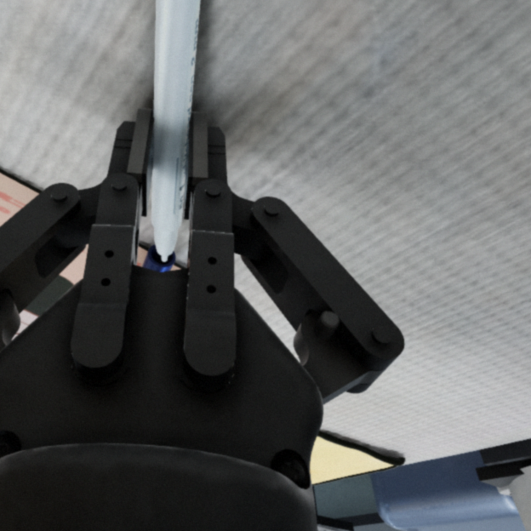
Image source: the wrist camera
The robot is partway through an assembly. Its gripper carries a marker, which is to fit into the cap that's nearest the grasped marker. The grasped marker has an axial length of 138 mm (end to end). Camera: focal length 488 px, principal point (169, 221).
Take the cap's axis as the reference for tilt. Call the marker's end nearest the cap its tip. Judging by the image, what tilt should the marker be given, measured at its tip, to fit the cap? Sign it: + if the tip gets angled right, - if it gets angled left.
-14°
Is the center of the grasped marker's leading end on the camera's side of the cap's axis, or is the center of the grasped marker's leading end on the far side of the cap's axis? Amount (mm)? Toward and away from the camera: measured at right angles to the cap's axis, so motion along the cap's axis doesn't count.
Camera's side, 8.1 mm
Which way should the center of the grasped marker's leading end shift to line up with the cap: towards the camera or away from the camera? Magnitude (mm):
Away, 8.1 mm
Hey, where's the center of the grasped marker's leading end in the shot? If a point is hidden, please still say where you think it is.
(164, 259)
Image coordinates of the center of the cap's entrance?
(162, 254)
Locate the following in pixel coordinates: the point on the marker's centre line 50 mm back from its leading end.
(168, 181)
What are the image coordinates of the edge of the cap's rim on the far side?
(165, 247)
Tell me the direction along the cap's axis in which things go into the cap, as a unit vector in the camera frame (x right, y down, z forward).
[-0.27, 0.63, 0.73]
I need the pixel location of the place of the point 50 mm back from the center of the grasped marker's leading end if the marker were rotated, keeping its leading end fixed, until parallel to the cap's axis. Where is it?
(196, 190)
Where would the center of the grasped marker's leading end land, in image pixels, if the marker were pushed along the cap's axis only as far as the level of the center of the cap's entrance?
(160, 268)
